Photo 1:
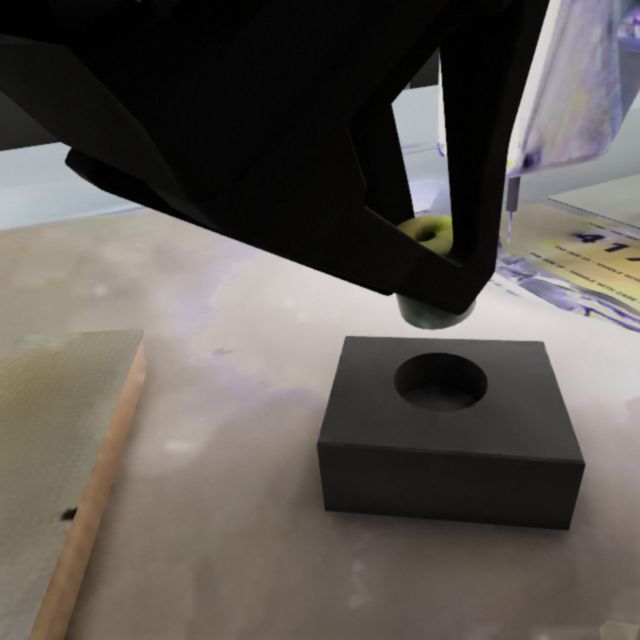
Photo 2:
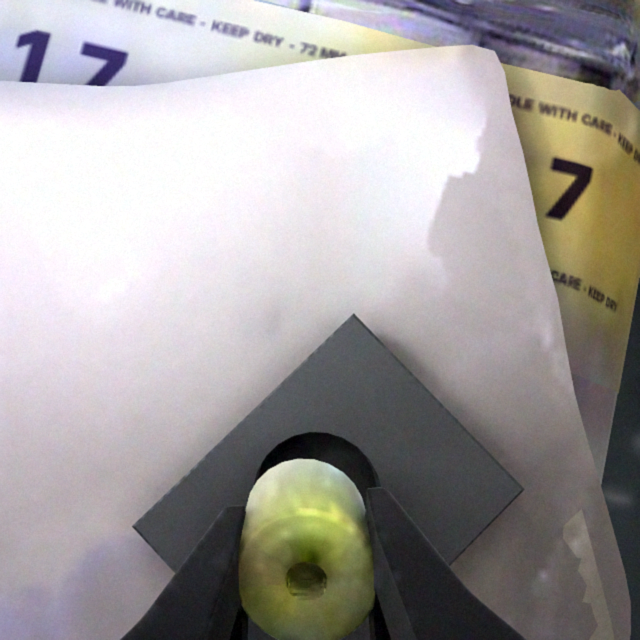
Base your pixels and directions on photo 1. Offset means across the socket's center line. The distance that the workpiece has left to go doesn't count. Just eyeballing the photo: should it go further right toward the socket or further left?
It should go further right.
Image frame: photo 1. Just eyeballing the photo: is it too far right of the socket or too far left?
It's too far left.
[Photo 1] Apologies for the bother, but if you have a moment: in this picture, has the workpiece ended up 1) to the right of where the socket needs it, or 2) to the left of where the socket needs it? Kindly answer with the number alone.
2
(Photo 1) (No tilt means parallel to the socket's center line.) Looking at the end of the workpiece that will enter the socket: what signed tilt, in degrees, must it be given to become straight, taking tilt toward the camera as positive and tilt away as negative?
9°
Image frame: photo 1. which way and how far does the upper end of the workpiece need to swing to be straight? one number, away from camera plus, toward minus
+9°
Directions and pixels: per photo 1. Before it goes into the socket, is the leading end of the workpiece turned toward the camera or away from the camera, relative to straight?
away
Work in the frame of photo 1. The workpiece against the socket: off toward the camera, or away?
away
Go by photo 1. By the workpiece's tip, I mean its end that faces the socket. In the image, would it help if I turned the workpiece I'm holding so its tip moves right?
No
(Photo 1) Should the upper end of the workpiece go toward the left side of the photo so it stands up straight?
No
